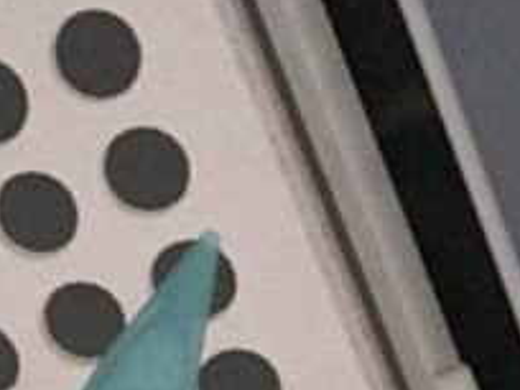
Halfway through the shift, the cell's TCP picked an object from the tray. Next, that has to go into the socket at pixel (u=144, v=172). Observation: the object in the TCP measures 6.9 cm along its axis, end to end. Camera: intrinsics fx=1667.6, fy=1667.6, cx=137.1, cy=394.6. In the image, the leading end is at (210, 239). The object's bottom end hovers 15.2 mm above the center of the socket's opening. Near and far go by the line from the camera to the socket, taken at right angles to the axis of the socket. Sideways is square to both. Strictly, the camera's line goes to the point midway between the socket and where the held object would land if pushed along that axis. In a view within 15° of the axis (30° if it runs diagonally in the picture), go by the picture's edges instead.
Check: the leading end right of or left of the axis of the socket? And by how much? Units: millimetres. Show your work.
Leading end at (210, 239), socket at (144, 172)
Gap along the axis ≈ 15.2 mm
Pushed straight in, it lands at (232, 193)
Its miss has a component of 86.2 px right
Scale that way ≈ 11.8 px/mm
Offset = 86.2 / 11.8 = 7.3 mm
Answer: 7.3 mm right
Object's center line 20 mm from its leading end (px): (171, 324)
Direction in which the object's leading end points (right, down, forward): [0.17, -0.36, 0.92]
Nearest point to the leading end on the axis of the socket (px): (113, 215)
